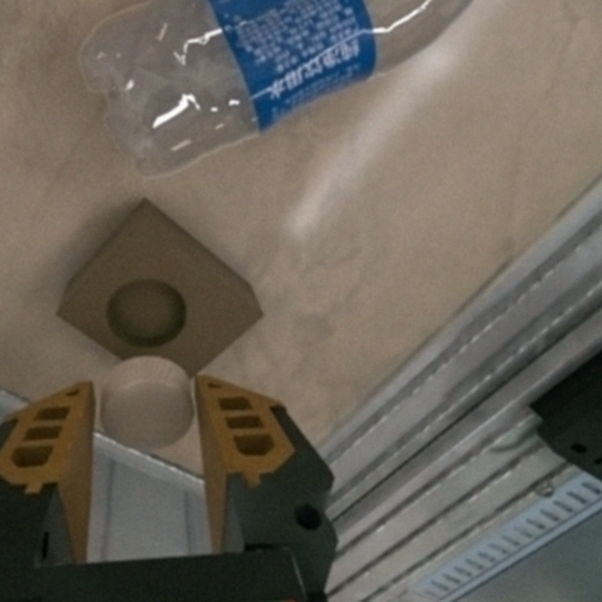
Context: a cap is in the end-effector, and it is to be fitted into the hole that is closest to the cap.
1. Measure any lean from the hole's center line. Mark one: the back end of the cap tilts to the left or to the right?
right
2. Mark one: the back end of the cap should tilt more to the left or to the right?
left
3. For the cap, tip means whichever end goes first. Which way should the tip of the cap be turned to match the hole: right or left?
Right
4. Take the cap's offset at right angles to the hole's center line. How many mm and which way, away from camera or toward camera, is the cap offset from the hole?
16.0 mm away from the camera.
